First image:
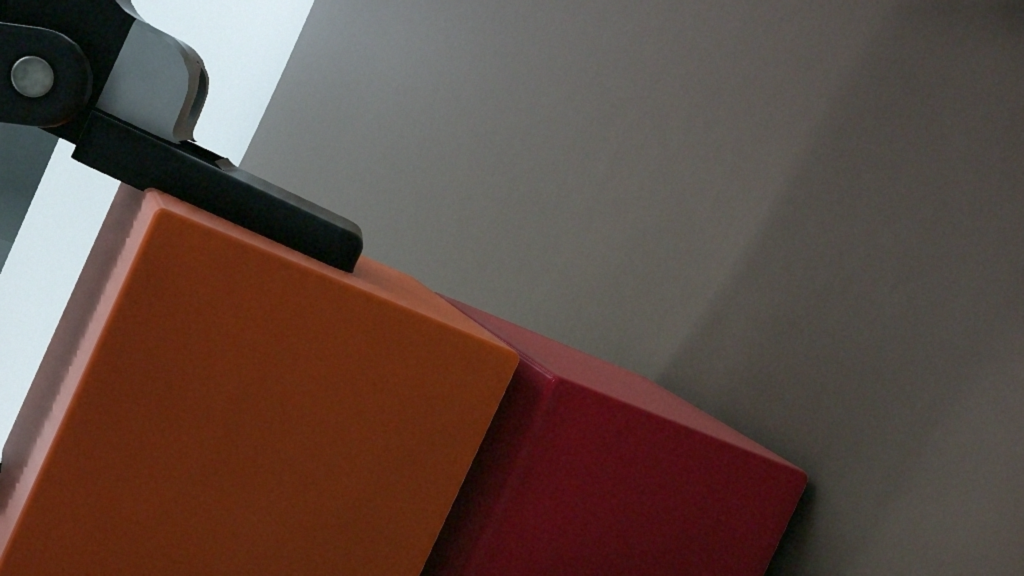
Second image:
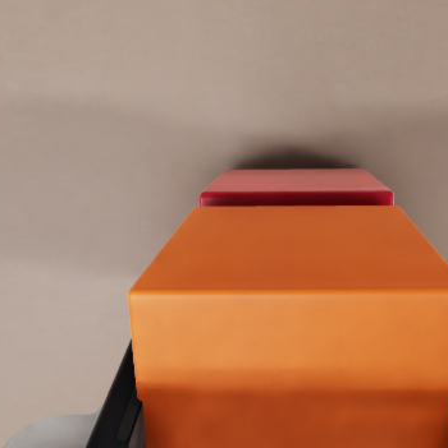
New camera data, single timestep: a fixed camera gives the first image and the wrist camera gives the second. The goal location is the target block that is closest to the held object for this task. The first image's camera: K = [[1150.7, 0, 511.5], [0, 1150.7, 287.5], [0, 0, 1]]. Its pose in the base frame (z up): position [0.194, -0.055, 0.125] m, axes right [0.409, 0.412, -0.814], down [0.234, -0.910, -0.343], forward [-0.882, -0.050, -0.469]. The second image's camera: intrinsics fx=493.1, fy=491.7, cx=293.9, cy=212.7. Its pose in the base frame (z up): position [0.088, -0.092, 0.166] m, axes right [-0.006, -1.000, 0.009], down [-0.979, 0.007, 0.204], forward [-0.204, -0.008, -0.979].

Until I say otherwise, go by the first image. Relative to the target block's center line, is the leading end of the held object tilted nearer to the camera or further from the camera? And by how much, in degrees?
Nearer, 3°
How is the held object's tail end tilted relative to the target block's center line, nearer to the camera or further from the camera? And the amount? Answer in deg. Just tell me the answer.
Further, 3°
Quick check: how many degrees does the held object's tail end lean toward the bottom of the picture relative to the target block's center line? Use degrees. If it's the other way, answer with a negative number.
-1
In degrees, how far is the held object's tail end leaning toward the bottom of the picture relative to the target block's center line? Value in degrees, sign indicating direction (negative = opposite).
-1
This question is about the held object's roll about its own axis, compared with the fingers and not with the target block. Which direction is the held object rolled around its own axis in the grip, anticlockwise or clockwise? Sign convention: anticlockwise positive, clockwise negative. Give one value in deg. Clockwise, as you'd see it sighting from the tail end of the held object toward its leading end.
1
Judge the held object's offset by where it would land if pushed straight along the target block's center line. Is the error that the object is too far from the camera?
Yes
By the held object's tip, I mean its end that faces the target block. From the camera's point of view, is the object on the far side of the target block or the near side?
The far side
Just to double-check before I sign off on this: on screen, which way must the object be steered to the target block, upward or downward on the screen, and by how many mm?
Downward, 1 mm
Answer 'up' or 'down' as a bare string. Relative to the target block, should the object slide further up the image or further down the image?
down
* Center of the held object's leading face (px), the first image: (394, 460)
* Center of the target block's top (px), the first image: (415, 473)
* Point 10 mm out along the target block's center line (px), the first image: (356, 455)
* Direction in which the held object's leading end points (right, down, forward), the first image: [0.83, 0.36, 0.42]
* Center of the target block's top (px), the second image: (297, 285)
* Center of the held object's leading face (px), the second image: (297, 300)
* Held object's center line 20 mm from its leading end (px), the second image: (297, 340)
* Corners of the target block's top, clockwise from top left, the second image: (197, 191), (396, 190), (389, 371), (205, 373)
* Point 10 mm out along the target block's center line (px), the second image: (297, 299)
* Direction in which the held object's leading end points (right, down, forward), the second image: [0.00, -0.26, 0.97]
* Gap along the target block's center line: 3 mm
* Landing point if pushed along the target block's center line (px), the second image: (296, 296)
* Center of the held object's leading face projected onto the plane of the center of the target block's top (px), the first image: (409, 465)
